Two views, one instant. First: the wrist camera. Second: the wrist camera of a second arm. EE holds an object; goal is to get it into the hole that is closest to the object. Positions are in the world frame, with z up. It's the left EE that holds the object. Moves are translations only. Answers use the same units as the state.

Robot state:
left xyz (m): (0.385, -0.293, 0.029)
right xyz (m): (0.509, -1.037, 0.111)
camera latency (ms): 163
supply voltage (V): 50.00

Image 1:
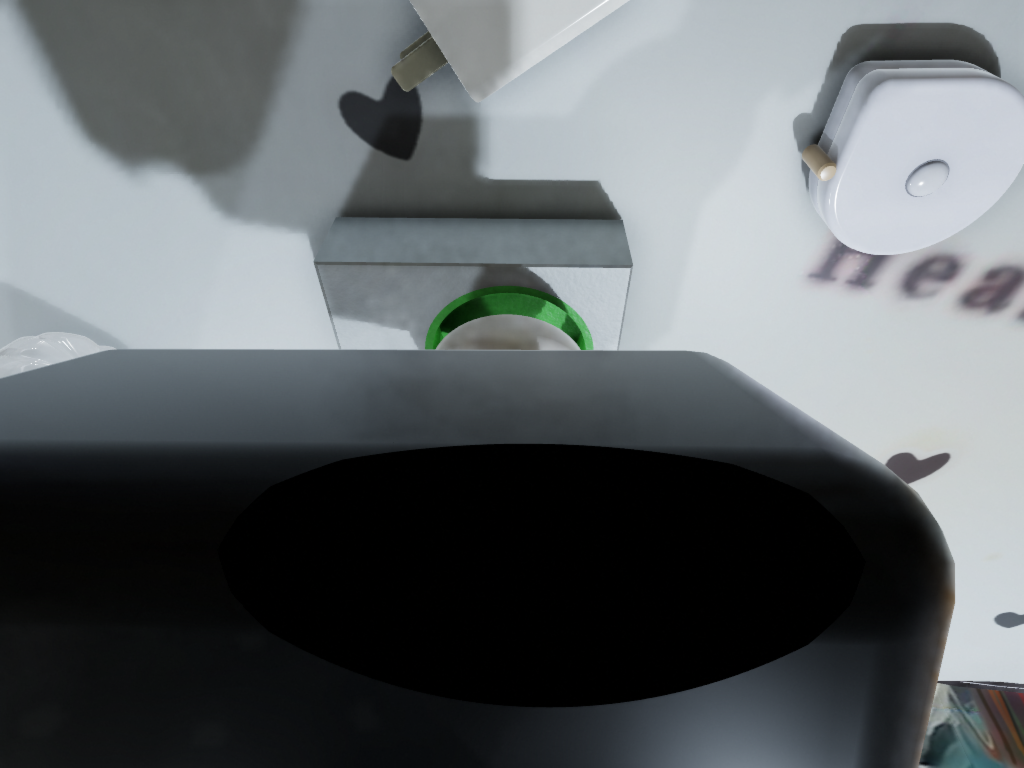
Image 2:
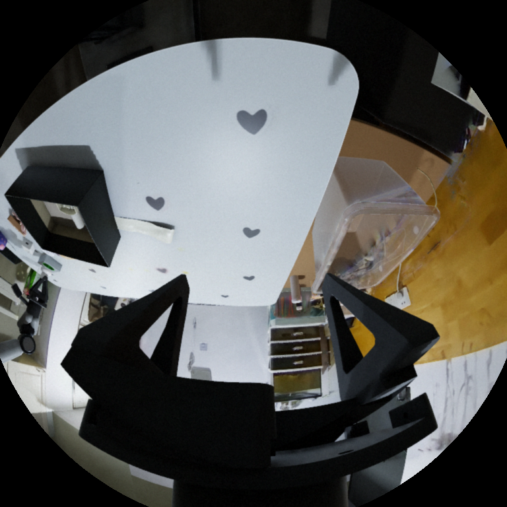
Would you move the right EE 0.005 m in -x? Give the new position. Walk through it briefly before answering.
Now at (0.509, -1.037, 0.111)
Move by (-0.005, 0.000, 0.000)
x: 0.509 - 0.005 = 0.504
y: -1.037 + 0.000 = -1.037
z: 0.111 + 0.000 = 0.111
Answer: (0.504, -1.037, 0.111)
